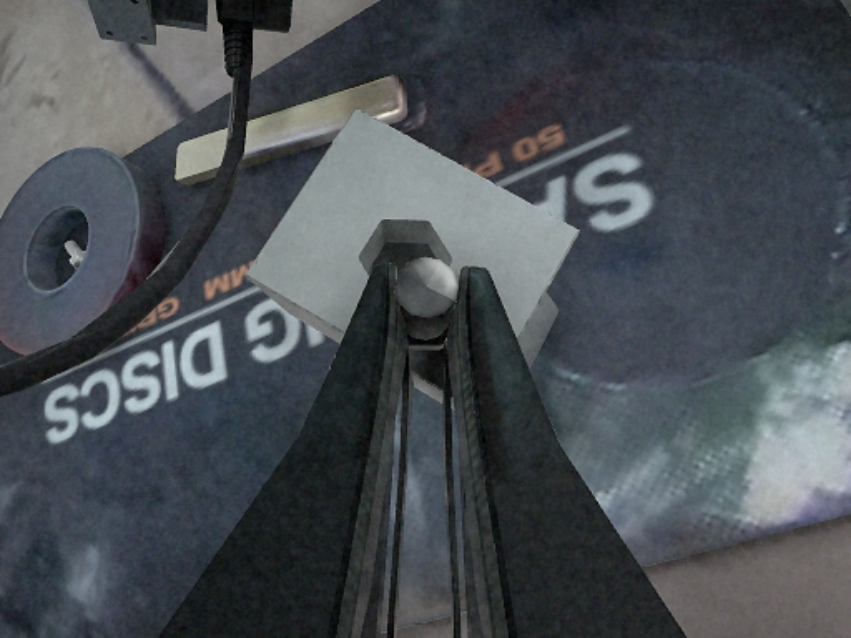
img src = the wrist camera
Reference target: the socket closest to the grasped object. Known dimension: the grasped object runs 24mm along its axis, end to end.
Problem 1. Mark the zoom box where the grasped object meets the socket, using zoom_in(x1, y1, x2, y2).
zoom_in(240, 210, 560, 530)
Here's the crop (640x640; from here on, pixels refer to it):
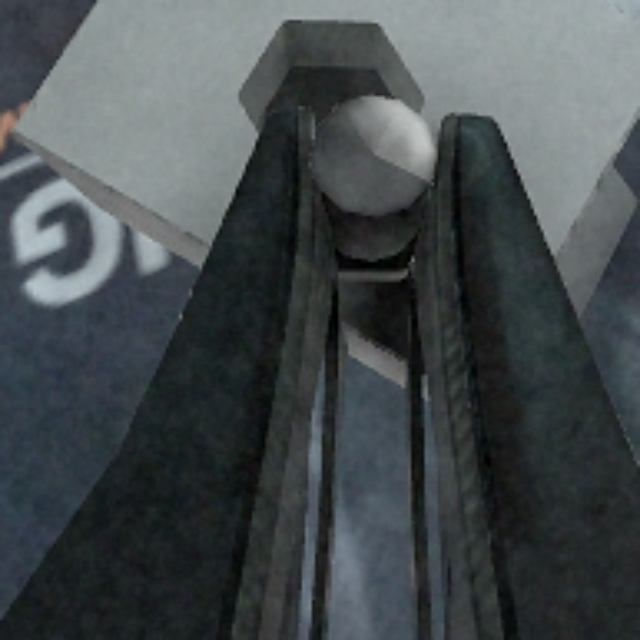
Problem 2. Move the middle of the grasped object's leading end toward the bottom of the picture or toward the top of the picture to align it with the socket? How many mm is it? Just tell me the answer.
Up, 12 mm
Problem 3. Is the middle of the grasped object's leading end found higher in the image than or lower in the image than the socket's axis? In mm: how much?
Lower, 12 mm
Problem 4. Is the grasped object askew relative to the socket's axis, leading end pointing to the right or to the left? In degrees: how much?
0°
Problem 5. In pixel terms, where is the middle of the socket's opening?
(331, 98)
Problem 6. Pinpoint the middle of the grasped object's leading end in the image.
(368, 224)
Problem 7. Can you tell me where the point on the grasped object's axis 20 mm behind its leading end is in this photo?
(374, 169)
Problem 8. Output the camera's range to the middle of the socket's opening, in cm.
10.7 cm
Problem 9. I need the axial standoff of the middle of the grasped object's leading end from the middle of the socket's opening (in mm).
2 mm
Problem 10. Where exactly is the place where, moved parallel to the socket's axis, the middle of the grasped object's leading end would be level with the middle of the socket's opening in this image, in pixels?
(368, 228)
